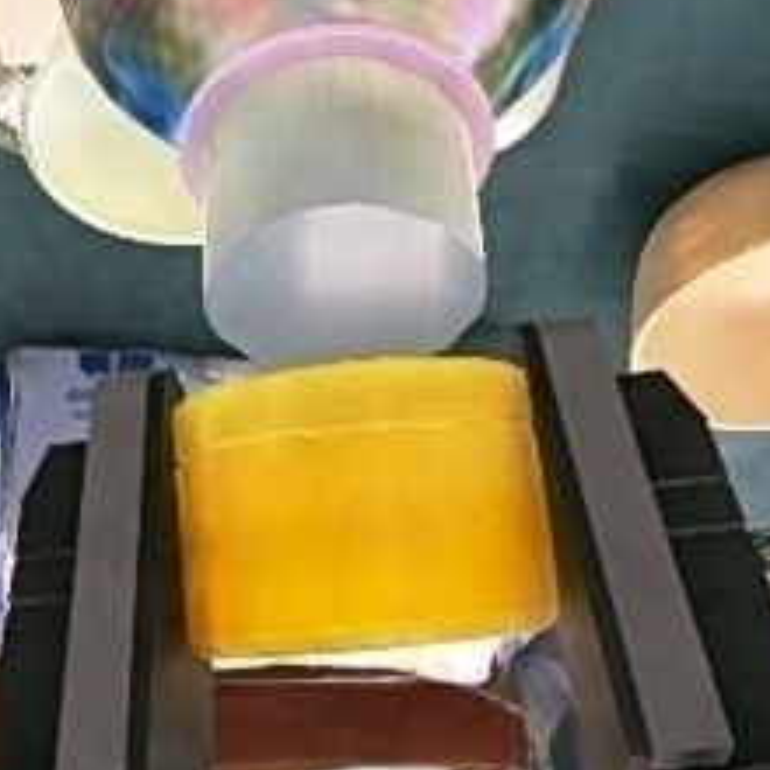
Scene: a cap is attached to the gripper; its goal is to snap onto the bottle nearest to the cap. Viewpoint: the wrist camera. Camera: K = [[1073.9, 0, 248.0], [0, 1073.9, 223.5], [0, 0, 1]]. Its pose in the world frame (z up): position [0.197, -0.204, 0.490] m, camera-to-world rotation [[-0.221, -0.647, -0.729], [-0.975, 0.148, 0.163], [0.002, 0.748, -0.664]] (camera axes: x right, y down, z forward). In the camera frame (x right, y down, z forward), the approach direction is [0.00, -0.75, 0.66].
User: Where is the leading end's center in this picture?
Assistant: (348,395)
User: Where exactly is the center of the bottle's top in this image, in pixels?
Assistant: (344,300)
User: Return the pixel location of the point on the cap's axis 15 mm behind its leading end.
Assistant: (368,567)
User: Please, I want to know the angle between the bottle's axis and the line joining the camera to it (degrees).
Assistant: 53
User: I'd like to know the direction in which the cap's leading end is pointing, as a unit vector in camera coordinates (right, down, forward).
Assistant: [-0.09, -0.94, 0.33]
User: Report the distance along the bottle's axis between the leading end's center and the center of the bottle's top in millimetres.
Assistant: 9.4 mm
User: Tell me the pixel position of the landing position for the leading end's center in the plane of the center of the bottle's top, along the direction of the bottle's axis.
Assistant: (342,313)
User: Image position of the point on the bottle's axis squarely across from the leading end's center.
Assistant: (350,383)
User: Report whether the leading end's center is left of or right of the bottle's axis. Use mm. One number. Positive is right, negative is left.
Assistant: -0.3
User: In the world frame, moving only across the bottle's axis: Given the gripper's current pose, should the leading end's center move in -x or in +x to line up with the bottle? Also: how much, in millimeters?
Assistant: 2.1 mm +x
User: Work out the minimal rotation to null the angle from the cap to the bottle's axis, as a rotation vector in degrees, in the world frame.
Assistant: [0, 23, 0]
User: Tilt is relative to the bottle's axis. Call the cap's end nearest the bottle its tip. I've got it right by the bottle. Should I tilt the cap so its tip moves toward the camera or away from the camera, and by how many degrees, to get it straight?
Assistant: Tip away from the camera, 23°
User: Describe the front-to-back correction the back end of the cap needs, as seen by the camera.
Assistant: Leaning toward the camera
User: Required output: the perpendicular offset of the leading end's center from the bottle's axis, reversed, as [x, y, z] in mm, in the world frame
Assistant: [2.1, -0.6, 0.0]
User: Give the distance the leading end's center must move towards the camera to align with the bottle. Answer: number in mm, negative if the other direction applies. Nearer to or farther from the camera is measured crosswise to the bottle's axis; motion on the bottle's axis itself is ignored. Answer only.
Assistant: 2.1
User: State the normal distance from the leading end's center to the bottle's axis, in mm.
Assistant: 2.1
